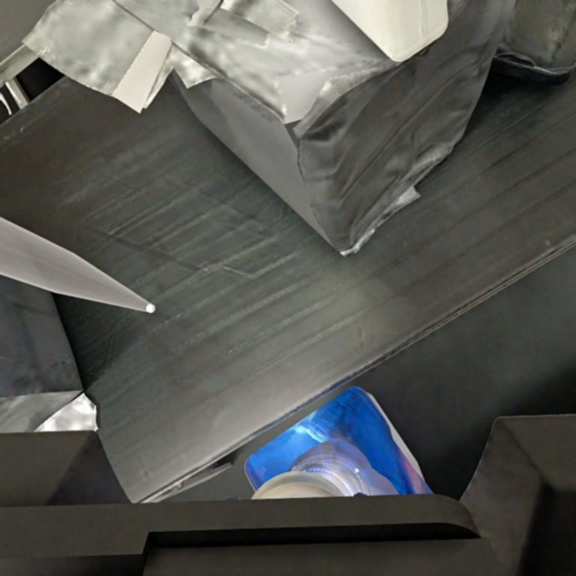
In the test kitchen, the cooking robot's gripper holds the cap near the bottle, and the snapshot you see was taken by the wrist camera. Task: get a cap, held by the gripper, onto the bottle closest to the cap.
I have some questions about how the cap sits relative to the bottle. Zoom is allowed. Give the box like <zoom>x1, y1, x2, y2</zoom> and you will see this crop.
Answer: <zoom>220, 396, 400, 576</zoom>
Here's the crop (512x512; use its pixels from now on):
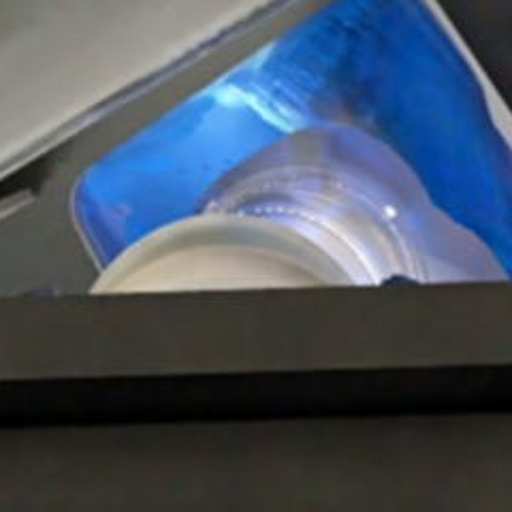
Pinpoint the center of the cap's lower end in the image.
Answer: (225, 389)
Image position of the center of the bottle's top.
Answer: (270, 332)
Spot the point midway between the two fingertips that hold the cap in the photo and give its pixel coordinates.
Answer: (211, 313)
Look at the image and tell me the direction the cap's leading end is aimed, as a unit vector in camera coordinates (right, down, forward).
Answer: [0.01, 0.27, 0.96]
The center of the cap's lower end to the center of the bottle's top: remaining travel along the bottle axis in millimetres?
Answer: 16.0 mm
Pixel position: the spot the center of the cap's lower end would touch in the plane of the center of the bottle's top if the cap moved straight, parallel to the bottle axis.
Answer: (248, 355)
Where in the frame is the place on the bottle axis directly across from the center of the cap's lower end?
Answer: (249, 364)
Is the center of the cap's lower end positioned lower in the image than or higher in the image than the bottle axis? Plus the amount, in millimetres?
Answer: Lower, 3.0 mm
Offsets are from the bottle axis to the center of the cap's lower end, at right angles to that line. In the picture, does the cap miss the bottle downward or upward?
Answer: It misses downward in the picture.
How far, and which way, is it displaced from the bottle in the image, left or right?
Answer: 3.0 mm left
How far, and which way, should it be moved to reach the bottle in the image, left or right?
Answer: 3.0 mm right
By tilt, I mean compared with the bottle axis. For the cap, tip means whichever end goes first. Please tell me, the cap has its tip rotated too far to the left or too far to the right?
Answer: Too far to the left.
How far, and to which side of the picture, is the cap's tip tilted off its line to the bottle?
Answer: 11.8° to the left
